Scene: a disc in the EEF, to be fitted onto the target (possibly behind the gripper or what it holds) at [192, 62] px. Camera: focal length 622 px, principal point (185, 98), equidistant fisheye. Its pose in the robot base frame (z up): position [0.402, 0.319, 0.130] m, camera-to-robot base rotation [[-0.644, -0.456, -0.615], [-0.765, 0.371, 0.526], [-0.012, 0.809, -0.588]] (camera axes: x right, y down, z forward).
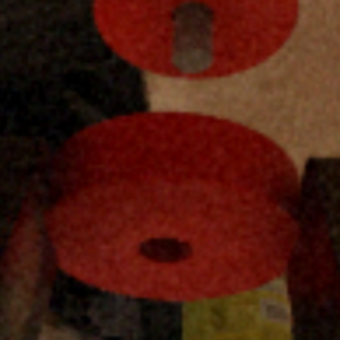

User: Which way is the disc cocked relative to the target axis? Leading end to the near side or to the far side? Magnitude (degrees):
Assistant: Far side, 5 degrees
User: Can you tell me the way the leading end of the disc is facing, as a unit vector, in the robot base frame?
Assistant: [-0.07, 0.04, -1.00]
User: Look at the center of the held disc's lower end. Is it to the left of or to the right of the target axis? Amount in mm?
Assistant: Left, 2.7 mm
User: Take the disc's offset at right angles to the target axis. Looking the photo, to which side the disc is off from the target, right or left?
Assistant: Left
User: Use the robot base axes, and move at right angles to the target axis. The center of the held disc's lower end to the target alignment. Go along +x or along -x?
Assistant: -x
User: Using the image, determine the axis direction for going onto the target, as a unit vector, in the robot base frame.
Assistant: [0.00, 0.00, -1.00]
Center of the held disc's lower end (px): (172, 189)
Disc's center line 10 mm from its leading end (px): (170, 250)
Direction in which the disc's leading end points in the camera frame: [0.02, -0.76, 0.65]
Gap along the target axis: 23.9 mm
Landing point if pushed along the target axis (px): (176, 61)
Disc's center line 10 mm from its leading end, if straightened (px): (171, 252)
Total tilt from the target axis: 5 degrees
